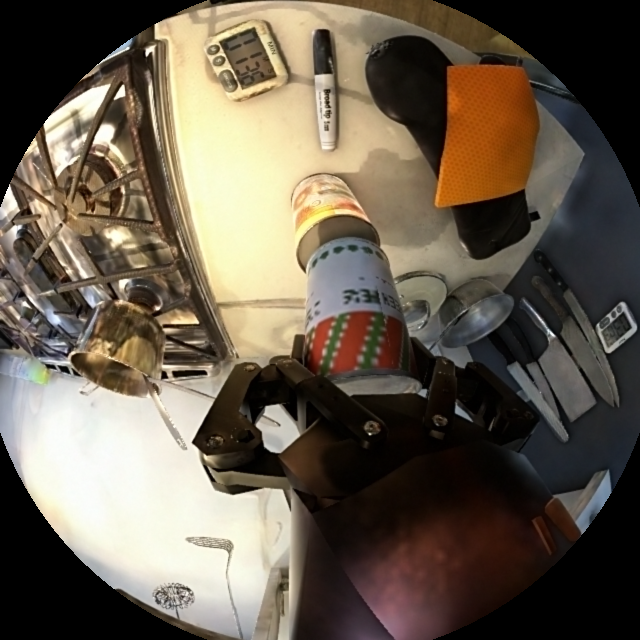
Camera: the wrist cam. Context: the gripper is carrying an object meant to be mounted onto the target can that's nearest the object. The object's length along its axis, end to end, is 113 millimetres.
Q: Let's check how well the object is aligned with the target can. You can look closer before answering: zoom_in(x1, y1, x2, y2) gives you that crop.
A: zoom_in(180, 170, 500, 490)
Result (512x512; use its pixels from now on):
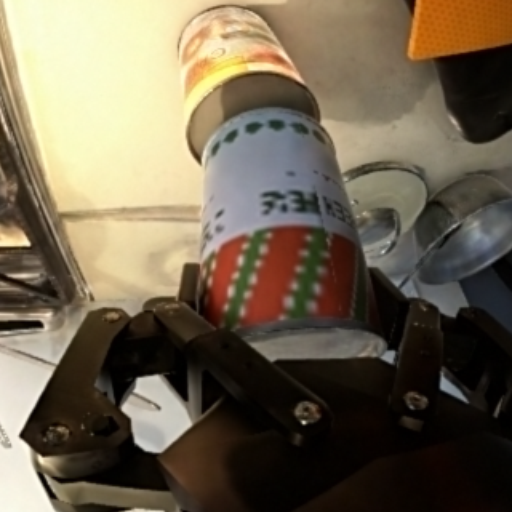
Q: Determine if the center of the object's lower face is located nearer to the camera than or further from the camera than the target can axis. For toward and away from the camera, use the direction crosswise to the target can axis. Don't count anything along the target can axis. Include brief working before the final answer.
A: Leading end at (269, 163), target can at (255, 132)
Gap along the axis ≈ 9.2 mm
Pushed straight on, it lands at (265, 152)
Its miss has a component of 22.3 px further from the camera
Scale that way ≈ 1.34 px/mm
Offset = 22.3 / 1.34 = 16.6 mm
Answer: further
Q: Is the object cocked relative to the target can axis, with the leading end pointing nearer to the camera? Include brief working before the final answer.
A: Leading end at (269, 163)
50 mm back along its center line: (278, 234)
If it were straight, that would be at (291, 234)
The difference has a component of 3.2 px nearer to the camera
At about 1.2 px/mm, that's 3.2 / 1.2 = 2.7 mm
Its tail end leans asin(2.7 / 50) = 3° that way, so its leading end points further from the camera
Answer: no
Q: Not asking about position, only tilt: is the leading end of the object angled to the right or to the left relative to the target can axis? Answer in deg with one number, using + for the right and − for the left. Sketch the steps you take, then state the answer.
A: Leading end at (269, 163)
50 mm back along its center line: (278, 234)
If it were straight, that would be at (291, 234)
The difference has a component of 12.9 px to the left
At about 2.11 px/mm, that's 12.9 / 2.11 = 6.1 mm
Its tail end leans asin(6.1 / 50) = 7° that way, so its leading end points to the right
Answer: 7
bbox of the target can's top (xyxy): [185, 72, 321, 181]
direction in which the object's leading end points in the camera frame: [0.00, -0.80, 0.60]
